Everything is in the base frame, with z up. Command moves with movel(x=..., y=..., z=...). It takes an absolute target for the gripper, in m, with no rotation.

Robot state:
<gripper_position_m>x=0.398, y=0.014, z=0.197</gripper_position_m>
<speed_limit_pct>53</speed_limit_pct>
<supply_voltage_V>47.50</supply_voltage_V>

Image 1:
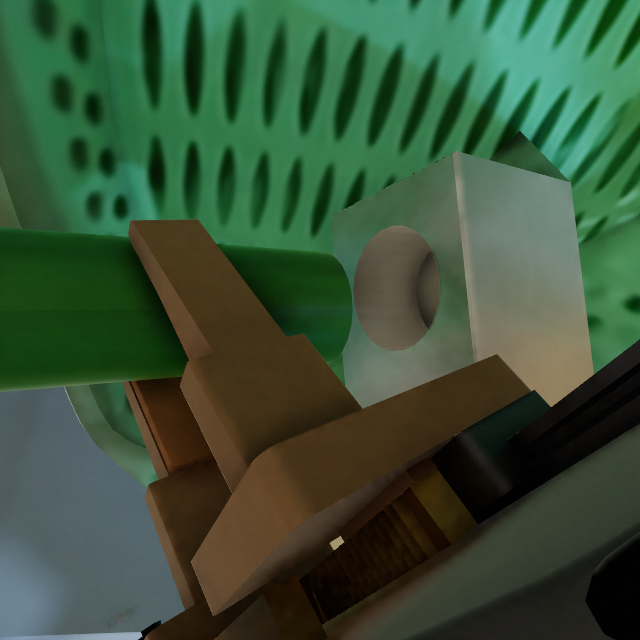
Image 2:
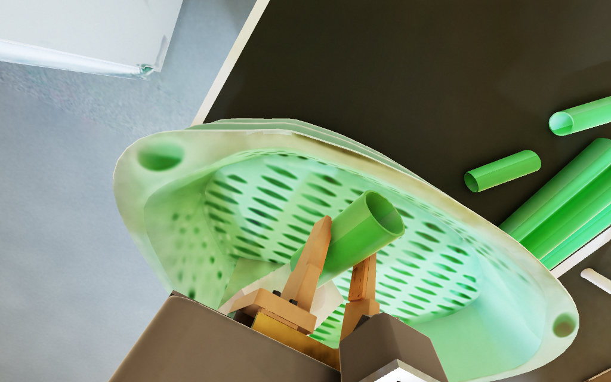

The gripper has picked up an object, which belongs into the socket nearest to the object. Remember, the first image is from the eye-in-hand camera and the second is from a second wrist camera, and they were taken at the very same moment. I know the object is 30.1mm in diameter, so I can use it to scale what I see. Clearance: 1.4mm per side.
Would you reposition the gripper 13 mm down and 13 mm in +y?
movel(x=0.398, y=0.027, z=0.184)

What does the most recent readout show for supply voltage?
47.50 V
